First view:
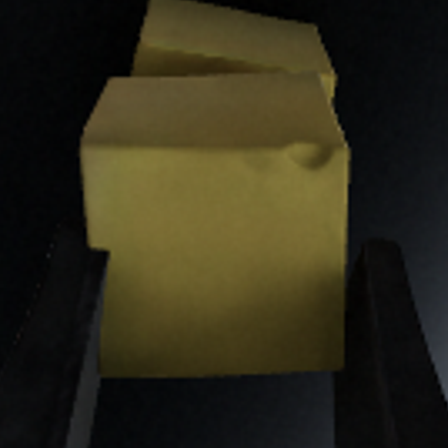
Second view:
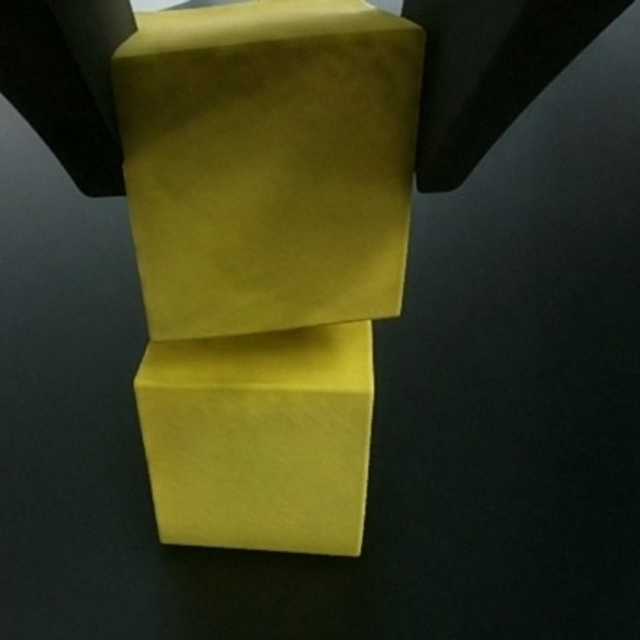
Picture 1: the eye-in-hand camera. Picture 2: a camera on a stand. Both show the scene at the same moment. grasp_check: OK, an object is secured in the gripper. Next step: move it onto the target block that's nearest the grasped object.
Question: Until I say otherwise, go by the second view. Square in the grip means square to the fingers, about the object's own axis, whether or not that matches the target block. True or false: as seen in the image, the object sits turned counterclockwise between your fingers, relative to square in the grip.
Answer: True
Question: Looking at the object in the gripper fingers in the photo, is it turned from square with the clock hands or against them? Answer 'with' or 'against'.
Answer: against
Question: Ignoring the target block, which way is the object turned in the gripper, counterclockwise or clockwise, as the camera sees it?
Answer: It's turned counterclockwise in the gripper.
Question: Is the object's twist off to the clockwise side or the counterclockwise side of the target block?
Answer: counterclockwise
